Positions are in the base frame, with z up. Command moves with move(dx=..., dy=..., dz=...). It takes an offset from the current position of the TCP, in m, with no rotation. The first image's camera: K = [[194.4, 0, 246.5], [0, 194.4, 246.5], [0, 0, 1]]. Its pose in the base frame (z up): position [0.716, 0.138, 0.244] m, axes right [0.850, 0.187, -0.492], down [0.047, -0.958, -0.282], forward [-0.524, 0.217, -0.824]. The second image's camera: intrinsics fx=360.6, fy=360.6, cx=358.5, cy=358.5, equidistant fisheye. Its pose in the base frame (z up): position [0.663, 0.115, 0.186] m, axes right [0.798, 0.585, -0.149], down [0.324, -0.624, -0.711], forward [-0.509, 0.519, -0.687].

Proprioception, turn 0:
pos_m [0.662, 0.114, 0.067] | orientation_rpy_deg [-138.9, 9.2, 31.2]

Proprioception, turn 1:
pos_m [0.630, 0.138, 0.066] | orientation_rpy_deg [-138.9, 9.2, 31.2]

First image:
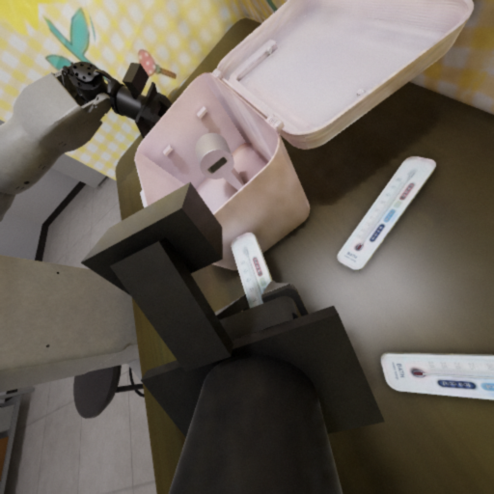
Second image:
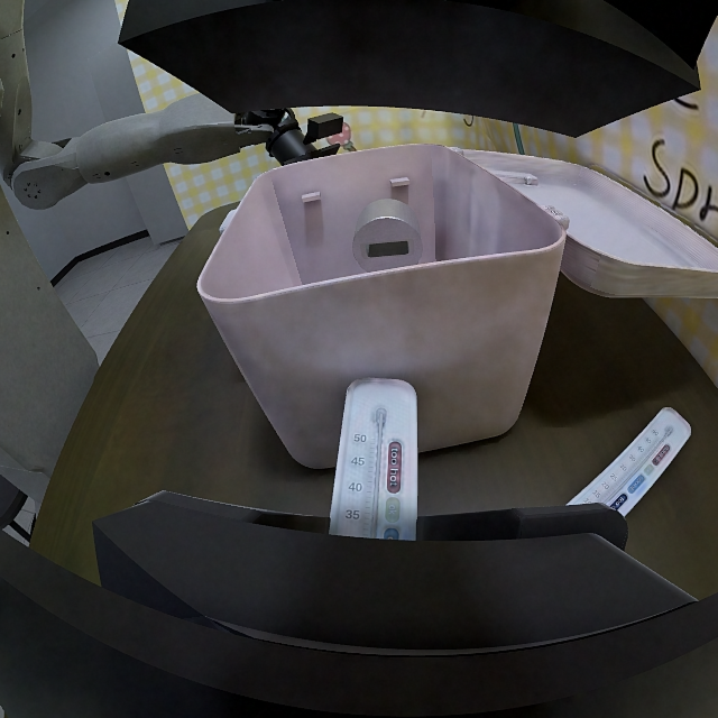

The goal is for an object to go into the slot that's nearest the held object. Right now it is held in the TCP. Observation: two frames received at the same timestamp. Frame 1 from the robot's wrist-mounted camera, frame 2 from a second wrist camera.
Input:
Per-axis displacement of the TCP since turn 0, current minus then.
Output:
[-0.032, 0.024, -0.001]

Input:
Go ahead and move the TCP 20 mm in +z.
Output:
move(dx=0.000, dy=0.000, dz=0.020)
